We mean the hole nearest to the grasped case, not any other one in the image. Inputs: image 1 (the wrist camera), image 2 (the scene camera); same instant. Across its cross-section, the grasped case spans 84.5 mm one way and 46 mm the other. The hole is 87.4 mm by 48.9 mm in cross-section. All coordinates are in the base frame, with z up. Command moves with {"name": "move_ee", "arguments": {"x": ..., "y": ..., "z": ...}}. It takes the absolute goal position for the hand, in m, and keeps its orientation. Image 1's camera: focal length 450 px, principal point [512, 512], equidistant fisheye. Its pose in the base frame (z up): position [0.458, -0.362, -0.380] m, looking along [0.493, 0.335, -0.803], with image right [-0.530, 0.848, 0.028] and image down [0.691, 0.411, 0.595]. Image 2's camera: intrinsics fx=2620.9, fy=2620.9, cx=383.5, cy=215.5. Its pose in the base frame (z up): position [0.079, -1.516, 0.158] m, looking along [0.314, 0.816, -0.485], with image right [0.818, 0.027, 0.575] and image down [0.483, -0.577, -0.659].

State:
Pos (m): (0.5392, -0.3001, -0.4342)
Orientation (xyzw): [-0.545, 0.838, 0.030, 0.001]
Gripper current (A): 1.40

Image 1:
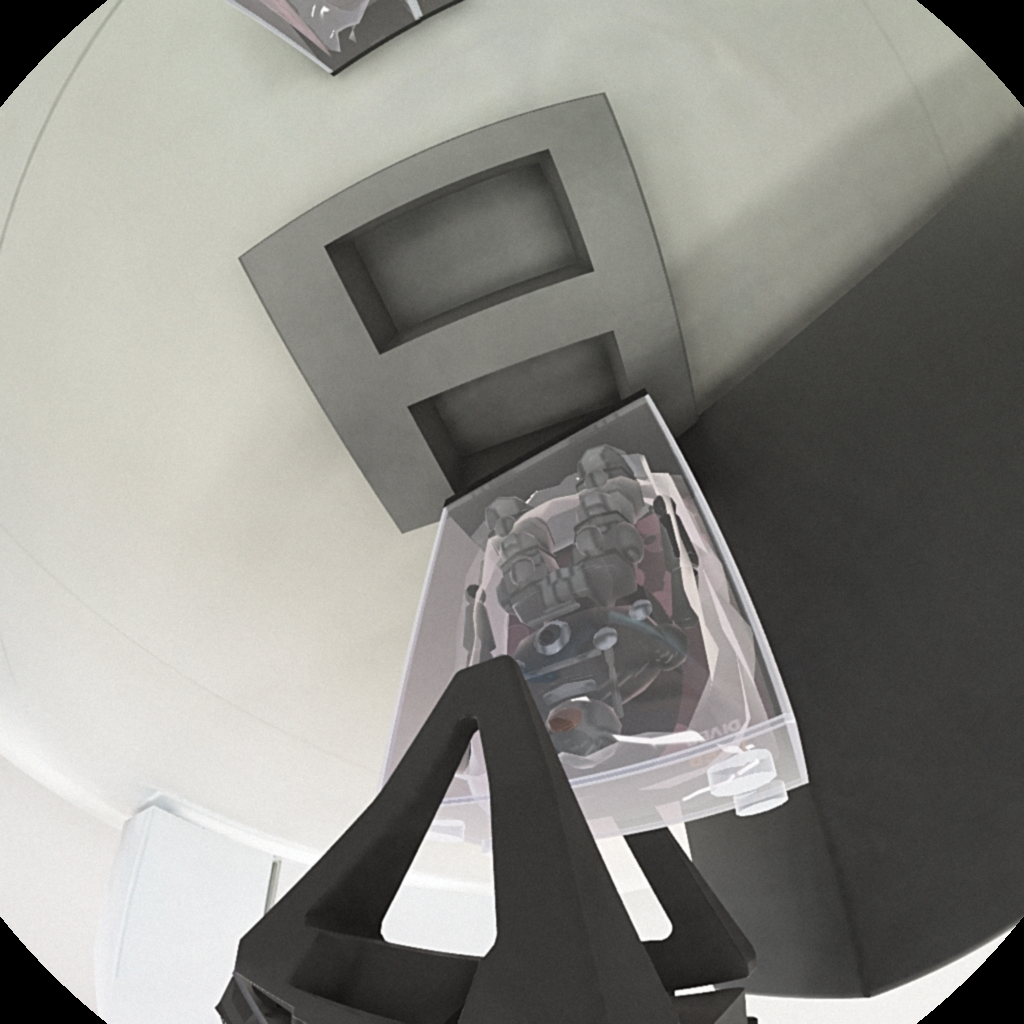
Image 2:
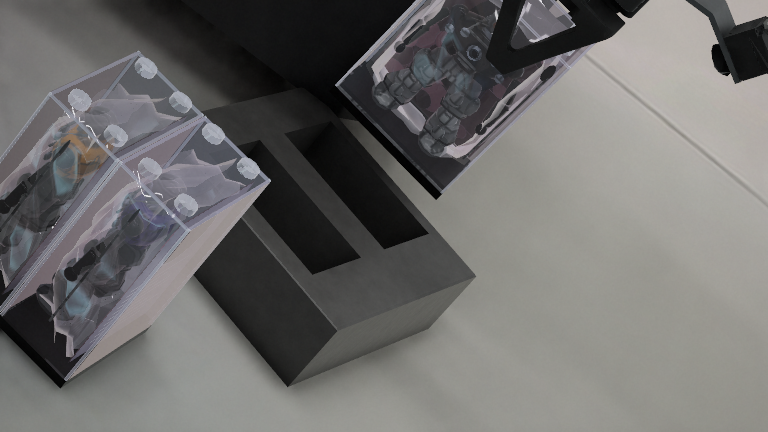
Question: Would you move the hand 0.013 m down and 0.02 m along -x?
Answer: {"name": "move_ee", "arguments": {"x": 0.5192, "y": -0.3001, "z": -0.4472}}

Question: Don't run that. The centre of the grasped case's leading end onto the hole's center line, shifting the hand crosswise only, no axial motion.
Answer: {"name": "move_ee", "arguments": {"x": 0.5334, "y": -0.3208, "z": -0.4342}}
